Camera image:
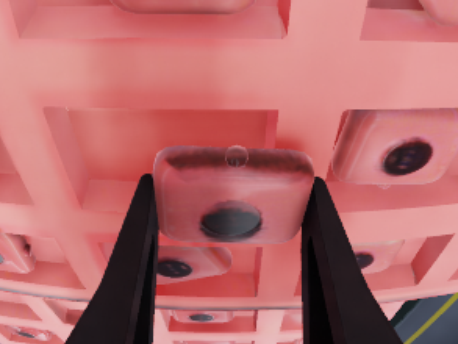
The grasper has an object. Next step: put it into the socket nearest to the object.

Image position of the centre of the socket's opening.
(165, 168)
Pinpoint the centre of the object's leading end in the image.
(231, 187)
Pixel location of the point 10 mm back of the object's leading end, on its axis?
(231, 217)
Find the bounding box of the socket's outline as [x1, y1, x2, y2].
[41, 105, 281, 214]
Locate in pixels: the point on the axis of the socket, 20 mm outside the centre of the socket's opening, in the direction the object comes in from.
(159, 228)
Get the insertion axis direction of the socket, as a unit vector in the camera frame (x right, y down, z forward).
[-0.02, -0.64, 0.77]
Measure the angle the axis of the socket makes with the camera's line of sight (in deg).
52°
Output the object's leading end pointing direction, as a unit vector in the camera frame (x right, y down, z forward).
[-0.01, -0.59, 0.81]
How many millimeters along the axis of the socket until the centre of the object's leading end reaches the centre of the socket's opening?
7 mm
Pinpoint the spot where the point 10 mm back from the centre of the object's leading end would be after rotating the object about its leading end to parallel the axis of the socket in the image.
(231, 218)
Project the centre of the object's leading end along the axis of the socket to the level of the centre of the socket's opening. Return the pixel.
(230, 168)
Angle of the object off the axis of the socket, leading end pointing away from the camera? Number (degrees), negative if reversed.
+3
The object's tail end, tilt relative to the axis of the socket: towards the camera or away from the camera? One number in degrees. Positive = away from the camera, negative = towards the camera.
-3
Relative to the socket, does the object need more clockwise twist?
No.
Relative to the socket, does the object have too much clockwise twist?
Yes.
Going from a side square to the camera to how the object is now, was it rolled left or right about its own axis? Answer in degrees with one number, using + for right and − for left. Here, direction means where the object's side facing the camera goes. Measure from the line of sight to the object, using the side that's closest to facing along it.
+4
